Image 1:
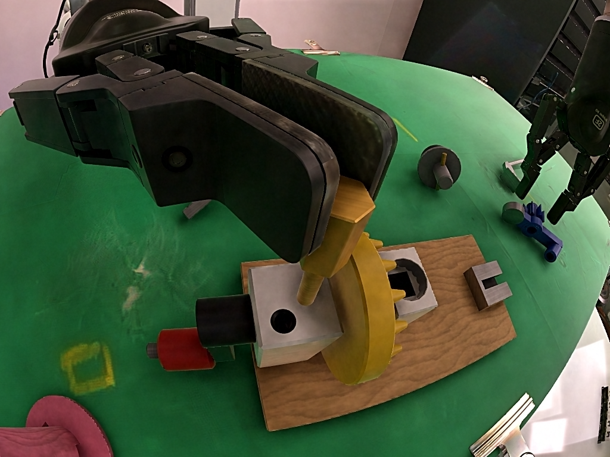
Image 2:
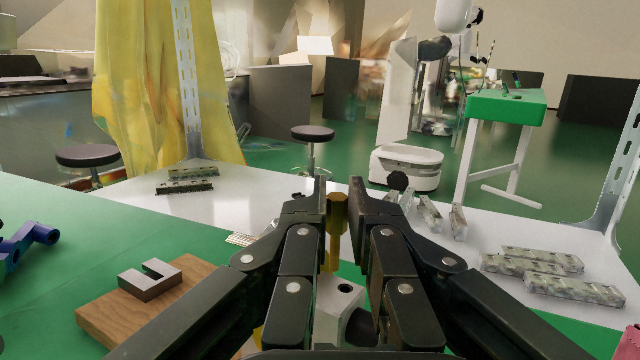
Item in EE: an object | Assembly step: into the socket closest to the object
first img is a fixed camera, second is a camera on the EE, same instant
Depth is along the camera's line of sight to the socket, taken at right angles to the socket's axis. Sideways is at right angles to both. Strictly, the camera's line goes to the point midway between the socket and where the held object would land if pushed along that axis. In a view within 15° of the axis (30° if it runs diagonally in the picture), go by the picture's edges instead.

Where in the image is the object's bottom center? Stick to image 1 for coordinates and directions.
(305,298)

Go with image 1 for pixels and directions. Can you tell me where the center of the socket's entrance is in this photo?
(283,321)

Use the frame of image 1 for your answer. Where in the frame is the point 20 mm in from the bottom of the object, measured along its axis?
(318,262)

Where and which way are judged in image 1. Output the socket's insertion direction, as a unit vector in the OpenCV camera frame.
[-0.17, 0.56, 0.81]

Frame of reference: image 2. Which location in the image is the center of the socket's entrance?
(345,288)

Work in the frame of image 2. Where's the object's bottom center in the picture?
(333,269)

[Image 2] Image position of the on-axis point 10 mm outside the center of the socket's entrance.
(346,271)

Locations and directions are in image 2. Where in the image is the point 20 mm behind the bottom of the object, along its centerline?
(335,235)

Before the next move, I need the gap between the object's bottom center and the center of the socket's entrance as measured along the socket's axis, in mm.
10.3

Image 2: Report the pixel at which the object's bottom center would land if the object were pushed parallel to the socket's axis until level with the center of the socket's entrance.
(332,287)

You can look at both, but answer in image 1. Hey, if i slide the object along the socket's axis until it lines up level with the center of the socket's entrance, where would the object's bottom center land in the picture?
(299,309)

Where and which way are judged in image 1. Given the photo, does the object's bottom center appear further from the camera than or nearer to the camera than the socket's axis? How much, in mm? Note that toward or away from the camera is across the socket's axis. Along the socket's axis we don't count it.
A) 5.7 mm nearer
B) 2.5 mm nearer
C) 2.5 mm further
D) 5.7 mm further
D

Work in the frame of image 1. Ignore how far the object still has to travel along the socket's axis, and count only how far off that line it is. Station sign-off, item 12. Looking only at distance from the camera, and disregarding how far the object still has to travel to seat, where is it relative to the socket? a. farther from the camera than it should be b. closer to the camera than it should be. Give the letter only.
a

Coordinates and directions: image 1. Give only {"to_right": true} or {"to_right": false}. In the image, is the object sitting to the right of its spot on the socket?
{"to_right": true}

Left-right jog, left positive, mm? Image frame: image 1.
3.0 mm

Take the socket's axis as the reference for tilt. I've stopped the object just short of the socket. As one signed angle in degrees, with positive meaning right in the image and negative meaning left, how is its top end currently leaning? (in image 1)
-2.6°

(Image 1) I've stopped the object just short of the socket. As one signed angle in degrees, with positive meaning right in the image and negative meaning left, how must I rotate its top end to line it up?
2.6°

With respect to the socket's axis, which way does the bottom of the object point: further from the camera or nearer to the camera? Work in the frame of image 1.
nearer

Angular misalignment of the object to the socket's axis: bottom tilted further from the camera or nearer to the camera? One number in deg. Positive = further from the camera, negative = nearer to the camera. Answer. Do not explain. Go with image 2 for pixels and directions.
3.5

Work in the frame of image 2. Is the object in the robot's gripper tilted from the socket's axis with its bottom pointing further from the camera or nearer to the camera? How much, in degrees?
3.5 degrees further
